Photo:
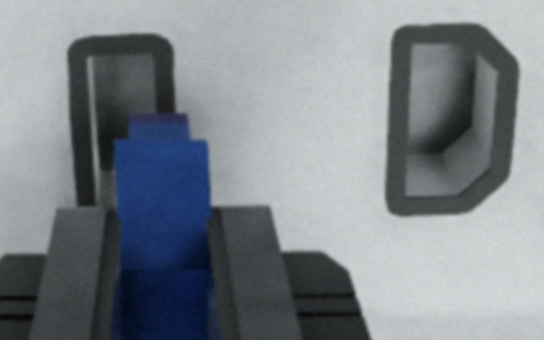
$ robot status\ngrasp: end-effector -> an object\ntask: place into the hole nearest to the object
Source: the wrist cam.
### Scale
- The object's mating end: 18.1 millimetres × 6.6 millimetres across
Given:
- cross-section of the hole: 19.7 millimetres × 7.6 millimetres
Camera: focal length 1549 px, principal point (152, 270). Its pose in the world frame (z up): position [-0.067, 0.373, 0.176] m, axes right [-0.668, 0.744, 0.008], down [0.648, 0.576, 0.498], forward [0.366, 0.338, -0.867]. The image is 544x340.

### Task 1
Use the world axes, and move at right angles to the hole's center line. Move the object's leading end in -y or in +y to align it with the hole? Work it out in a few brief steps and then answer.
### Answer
Move right ≈ -3.8 mm, along [-0.67, 0.74, 0.00]
Move away from the camera ≈ -3.7 mm, along [0.74, 0.67, 0.00]
y: -3.8 × 0.74 + -3.7 × 0.67 = -5.3 mm
So: -y
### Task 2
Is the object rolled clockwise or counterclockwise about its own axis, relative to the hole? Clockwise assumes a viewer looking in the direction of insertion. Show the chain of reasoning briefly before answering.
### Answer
Across its leading end, its midline runs from (128, 186) to (187, 185)
Matched to the hole, that would run from (128, 187) to (187, 185)
So it's rolled about 2° clockwise
So: clockwise
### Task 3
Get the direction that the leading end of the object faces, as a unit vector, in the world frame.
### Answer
[0.01, -0.01, -1.00]
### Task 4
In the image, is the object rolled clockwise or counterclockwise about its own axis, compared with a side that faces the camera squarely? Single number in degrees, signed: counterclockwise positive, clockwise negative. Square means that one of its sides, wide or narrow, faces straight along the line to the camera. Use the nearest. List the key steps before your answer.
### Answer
Across its leading end, its midline runs from (128, 186) to (187, 185)
Square to the camera, that would run from (128, 188) to (187, 184)
So it's rolled about 3° clockwise
So: -3
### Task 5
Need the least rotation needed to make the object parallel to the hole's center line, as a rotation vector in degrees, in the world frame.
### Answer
[1, 0, 0]
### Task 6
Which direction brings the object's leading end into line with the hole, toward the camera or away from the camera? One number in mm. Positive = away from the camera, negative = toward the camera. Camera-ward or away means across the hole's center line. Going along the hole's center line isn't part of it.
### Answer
-3.7
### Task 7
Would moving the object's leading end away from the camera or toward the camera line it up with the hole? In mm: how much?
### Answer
toward, 3.7 mm
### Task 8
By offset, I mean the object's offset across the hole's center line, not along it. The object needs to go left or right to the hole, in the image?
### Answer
Left
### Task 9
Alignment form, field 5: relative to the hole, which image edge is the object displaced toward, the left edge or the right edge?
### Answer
Right edge
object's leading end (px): (157, 186)
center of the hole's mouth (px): (124, 135)
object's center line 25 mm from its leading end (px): (164, 302)
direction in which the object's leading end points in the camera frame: [-0.02, -0.50, 0.87]
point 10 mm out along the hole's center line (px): (123, 174)
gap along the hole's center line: 5.5 mm
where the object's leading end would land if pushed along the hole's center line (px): (157, 164)
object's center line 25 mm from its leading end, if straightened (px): (160, 301)
